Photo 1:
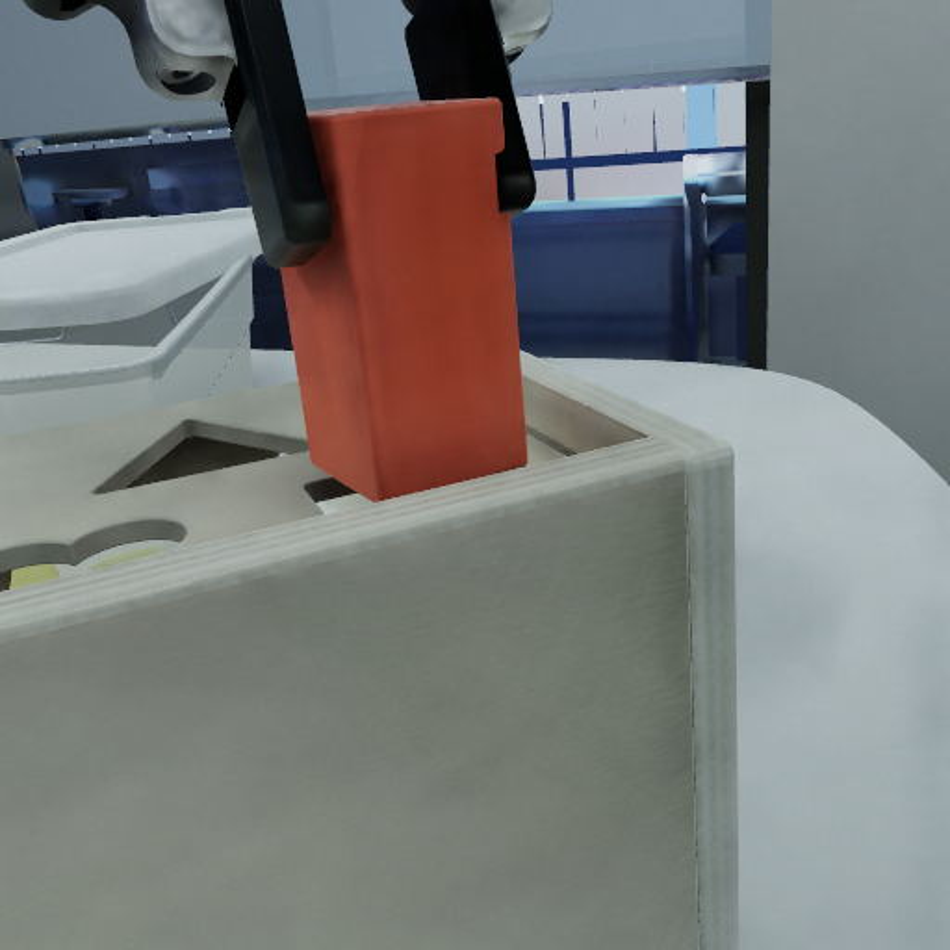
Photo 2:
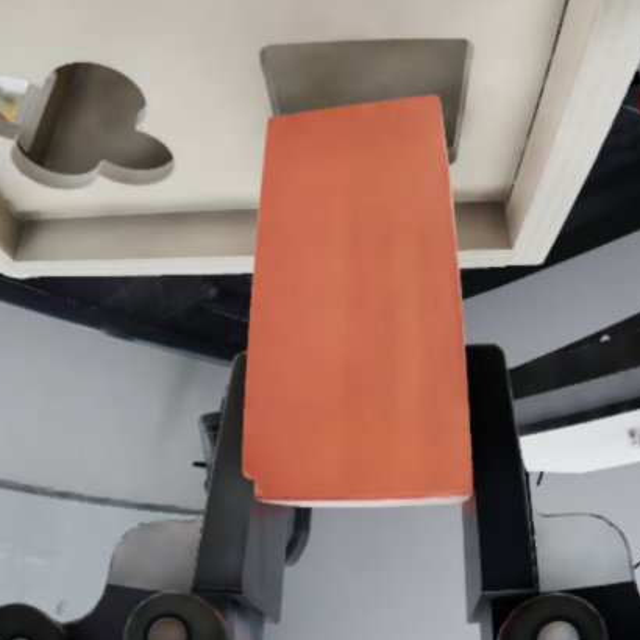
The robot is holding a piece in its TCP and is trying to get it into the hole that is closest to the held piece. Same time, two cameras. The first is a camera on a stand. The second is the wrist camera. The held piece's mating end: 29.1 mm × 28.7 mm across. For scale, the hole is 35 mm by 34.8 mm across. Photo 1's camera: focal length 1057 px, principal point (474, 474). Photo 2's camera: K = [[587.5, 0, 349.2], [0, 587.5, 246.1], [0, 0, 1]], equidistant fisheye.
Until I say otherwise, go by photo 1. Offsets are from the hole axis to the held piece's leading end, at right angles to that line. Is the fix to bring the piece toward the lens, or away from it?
Away from the lens, 4.1 mm.
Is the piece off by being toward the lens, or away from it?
Toward the lens, 4.1 mm.
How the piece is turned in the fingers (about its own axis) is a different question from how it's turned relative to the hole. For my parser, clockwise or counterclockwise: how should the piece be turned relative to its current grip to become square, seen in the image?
clockwise
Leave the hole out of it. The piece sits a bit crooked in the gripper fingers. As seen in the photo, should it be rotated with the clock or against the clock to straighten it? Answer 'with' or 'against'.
with
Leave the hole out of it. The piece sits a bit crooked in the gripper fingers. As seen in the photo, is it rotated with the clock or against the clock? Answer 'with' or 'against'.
against
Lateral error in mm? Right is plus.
0.7 mm
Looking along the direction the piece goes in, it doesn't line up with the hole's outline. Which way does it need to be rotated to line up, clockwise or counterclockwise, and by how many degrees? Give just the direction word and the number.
clockwise 9
